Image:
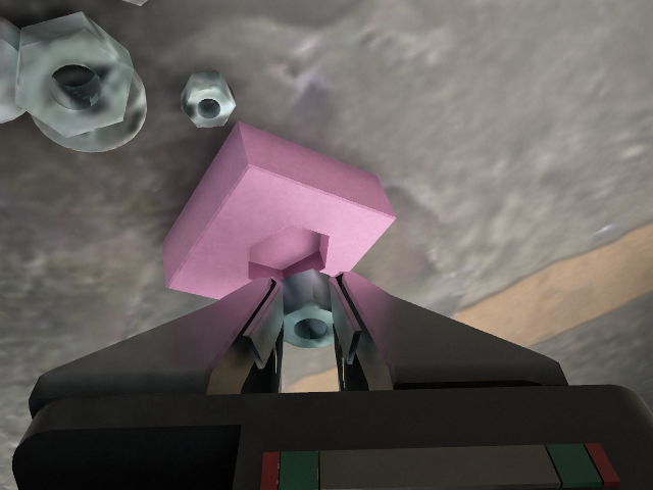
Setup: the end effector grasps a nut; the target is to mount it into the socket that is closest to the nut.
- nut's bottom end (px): (309, 292)
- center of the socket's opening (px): (288, 257)
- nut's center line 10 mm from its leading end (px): (310, 325)
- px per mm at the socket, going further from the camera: 2.7
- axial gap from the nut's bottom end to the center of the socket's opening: 12 mm
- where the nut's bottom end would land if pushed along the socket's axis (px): (299, 256)
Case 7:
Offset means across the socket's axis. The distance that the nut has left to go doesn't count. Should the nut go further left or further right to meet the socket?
left
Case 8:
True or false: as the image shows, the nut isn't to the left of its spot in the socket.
True
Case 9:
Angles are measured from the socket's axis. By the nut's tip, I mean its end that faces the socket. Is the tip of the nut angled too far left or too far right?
Too far right
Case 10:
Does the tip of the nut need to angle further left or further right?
Further left
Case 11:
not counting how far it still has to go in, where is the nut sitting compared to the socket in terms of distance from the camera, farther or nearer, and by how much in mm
farther, 1 mm
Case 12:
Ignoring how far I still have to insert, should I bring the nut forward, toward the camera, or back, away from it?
I should bring it forward.
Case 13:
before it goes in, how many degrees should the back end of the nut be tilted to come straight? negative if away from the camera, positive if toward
-2°
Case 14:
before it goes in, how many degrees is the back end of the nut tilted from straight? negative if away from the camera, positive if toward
+2°
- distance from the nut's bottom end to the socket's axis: 3 mm
